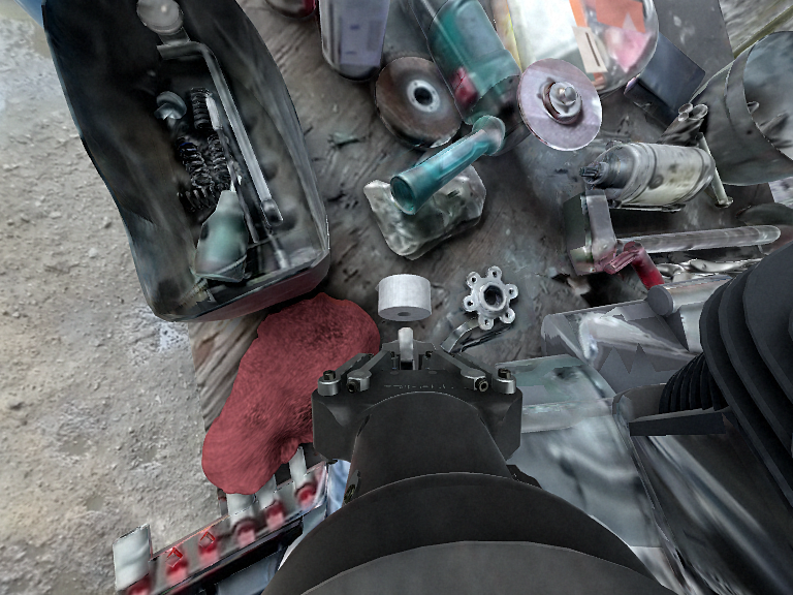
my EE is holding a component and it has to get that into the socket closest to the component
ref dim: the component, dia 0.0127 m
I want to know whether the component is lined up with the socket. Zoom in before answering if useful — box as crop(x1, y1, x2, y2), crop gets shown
crop(350, 280, 460, 390)
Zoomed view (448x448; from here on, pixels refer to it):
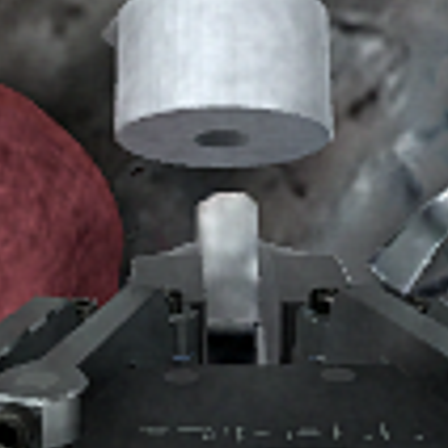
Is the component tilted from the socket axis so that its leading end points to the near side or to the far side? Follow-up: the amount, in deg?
far side, 5°
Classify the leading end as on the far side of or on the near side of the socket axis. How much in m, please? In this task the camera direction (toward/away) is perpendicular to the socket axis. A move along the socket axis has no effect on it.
Unclear from this view: probably between 0.0130 m to the near side and 0.0020 m to the far side. I'd look again from closer, or from another side.
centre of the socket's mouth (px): (223, 139)
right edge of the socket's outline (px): (254, 139)
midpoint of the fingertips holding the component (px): (226, 254)
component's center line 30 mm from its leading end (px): (230, 340)
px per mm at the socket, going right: 4.5
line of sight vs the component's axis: 72°
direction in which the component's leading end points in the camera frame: [-0.01, -0.91, 0.42]
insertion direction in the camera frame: [0.00, -0.94, 0.35]
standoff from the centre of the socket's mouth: 0.0145 m
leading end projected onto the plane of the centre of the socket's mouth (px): (226, 135)
